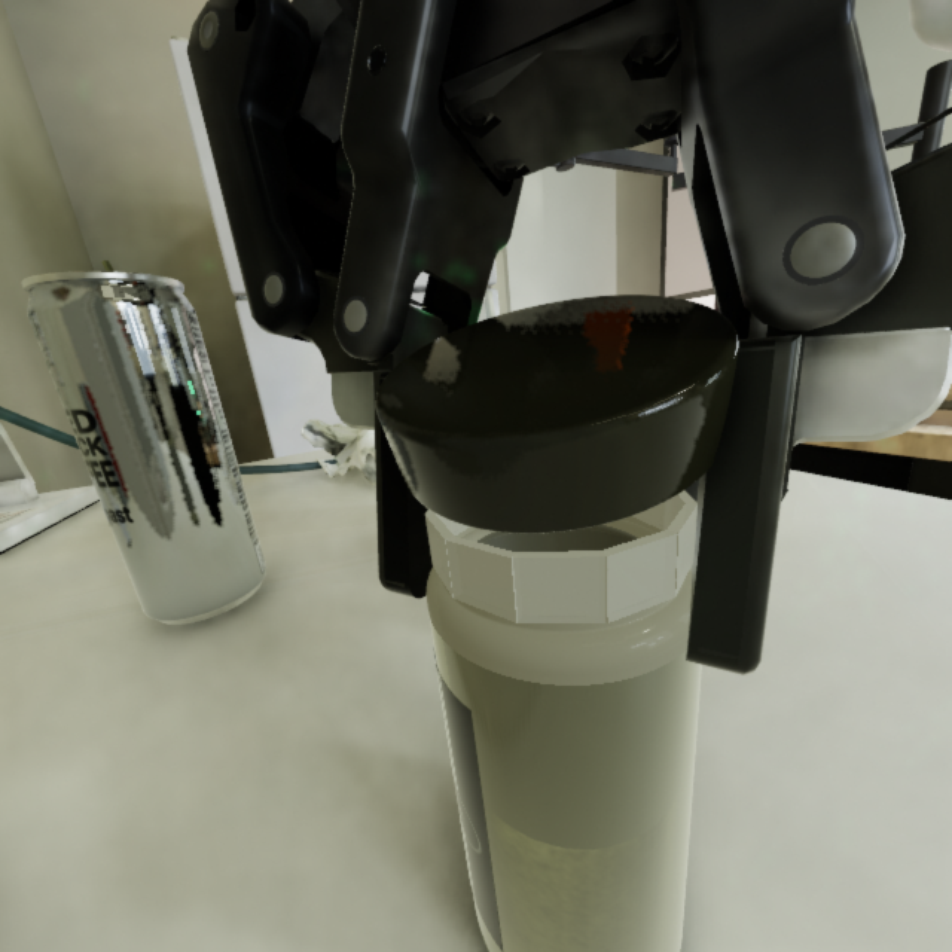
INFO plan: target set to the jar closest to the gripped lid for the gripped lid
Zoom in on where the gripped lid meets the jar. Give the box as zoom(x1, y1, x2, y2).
zoom(280, 220, 770, 710)
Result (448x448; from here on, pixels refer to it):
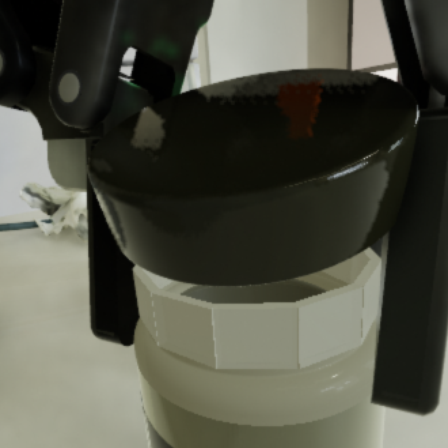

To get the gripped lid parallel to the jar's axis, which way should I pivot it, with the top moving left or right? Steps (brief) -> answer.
Leading end at (246, 188)
10 mm back along its center line: (237, 129)
If it were straight, that would be at (242, 123)
The difference has a component of 5.9 px left
At about 6.85 px/mm, that's 5.9 / 6.85 = 0.9 mm
Its top leans asin(0.9 / 10) = 5° that way, so its leading end points right
Answer: Right

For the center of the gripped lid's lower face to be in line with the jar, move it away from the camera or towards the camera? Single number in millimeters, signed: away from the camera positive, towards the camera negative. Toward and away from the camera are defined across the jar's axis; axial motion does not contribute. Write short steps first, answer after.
Leading end at (246, 188), jar at (249, 253)
Gap along the axis ≈ 10.7 mm
Pushed straight on, it lands at (249, 251)
Its miss has a component of 1.4 px away from the camera
Scale that way ≈ 2.1 px/mm
Offset = 1.4 / 2.1 = 0.7 mm
Answer: -0.7

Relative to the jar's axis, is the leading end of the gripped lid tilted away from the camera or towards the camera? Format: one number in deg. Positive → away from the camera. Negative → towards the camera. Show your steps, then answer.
If it were straight, the gripped lid would be seen about 79° from end-on
It's seen about 61° from end-on
Its top leans 79 - 61 = 18° towards the camera, so its leading end points away from the camera
Answer: 18

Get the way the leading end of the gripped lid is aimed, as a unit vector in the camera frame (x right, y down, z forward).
[0.23, 0.80, 0.56]

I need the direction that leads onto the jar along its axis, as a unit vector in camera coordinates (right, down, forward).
[0.10, 0.95, 0.29]

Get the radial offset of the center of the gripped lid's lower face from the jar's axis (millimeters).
0.6 mm
